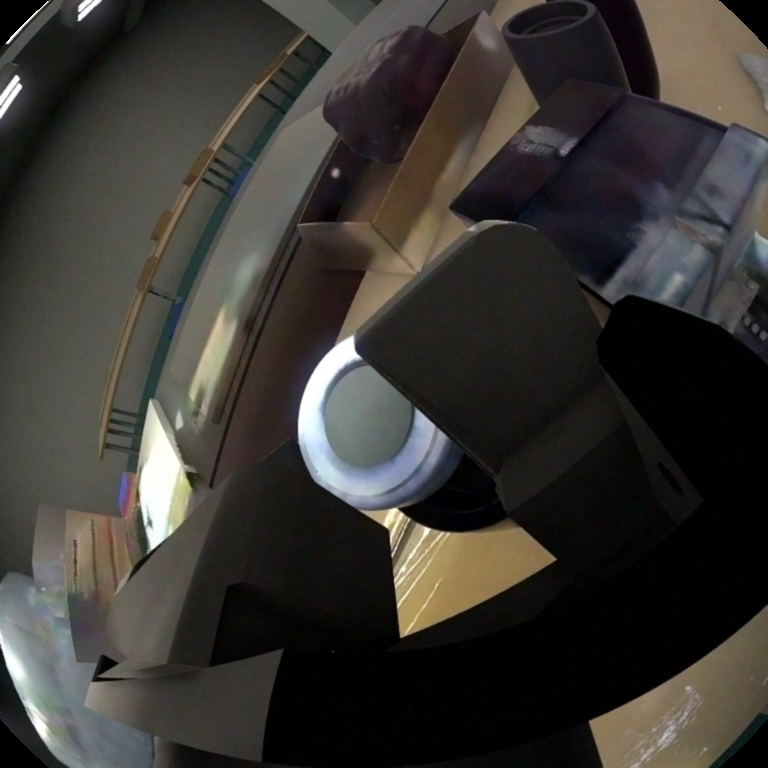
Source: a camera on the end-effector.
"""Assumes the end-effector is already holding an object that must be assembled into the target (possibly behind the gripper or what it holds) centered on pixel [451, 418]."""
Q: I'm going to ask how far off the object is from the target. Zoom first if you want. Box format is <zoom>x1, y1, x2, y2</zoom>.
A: <zoom>210, 230, 620, 640</zoom>
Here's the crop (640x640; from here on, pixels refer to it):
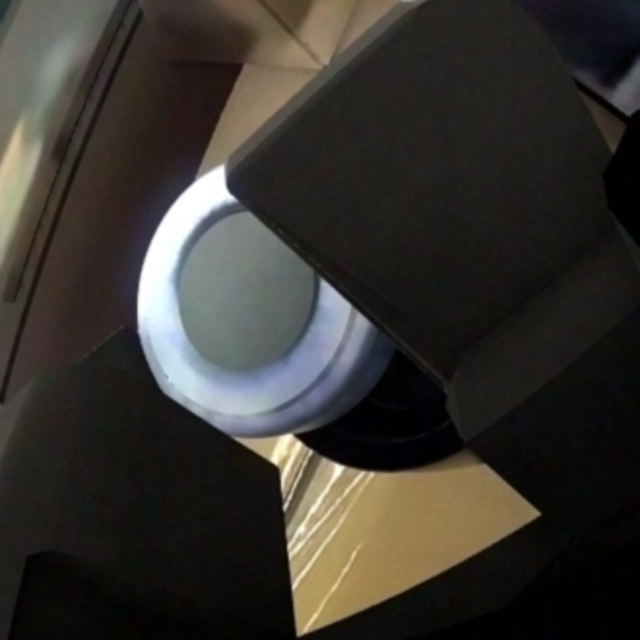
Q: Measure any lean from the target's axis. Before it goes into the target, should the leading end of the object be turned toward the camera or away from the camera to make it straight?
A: toward
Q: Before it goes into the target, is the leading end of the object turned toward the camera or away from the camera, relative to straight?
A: away
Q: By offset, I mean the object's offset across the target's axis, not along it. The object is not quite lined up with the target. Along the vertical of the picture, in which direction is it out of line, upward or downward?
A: Downward
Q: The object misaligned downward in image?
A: Yes
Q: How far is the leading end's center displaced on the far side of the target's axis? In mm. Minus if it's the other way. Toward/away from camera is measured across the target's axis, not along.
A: +20.8
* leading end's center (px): [276, 299]
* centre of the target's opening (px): [376, 293]
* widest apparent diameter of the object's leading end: 265 px
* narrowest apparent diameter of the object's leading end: 228 px
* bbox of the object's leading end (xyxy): [173, 172, 405, 434]
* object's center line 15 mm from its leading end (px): [239, 289]
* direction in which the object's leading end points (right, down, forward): [0.51, 0.23, 0.83]
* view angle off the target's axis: 31°
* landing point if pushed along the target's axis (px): [292, 303]
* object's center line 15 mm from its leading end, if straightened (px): [229, 286]
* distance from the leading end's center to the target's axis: 22.1 mm
